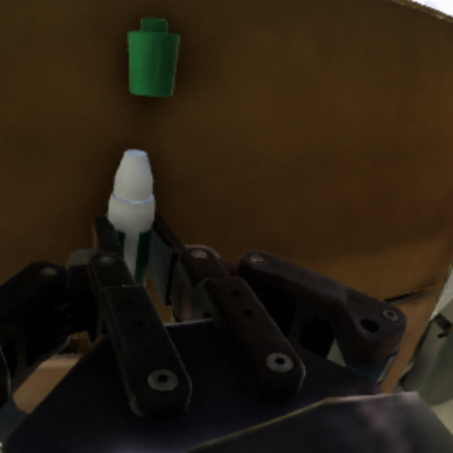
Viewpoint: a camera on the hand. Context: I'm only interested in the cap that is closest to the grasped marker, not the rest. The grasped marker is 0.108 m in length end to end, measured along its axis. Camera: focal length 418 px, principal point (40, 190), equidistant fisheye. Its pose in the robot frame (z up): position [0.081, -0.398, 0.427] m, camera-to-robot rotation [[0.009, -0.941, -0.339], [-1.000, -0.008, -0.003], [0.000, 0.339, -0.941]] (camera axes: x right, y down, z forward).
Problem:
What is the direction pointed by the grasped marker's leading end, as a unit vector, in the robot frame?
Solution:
[1.00, 0.01, 0.02]
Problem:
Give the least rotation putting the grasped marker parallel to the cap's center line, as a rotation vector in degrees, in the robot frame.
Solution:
[0, 1, -1]
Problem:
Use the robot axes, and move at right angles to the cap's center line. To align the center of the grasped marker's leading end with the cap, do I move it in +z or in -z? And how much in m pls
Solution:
Unclear from this view: somewhere between 0.014 m -z and 0.004 m -z. I'd look again from closer, or from another side.
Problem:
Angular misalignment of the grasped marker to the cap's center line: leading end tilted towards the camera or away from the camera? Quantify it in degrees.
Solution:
towards, 2°
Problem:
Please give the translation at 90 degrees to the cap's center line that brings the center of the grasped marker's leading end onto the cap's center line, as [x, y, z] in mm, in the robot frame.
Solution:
[0.0, -6.5, -8.1]
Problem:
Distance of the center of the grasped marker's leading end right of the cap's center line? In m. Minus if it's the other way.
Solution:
-0.004
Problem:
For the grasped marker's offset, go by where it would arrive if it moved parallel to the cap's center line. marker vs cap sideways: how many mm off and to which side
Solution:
4 mm, left
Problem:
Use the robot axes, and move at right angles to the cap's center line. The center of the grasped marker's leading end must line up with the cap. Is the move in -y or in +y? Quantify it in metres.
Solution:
-y, 0.006 m
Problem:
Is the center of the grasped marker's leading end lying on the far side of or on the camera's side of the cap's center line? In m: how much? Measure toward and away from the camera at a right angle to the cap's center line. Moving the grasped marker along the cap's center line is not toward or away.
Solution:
Unclear from this view: probably between 0.029 m to the camera's side and 0.003 m to the camera's side. A closer look or another angle would help.
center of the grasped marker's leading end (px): (135, 152)
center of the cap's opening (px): (151, 93)
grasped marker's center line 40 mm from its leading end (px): (127, 249)
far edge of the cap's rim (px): (151, 91)
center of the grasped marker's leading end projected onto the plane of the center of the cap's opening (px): (139, 95)
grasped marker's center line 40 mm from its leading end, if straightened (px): (126, 250)
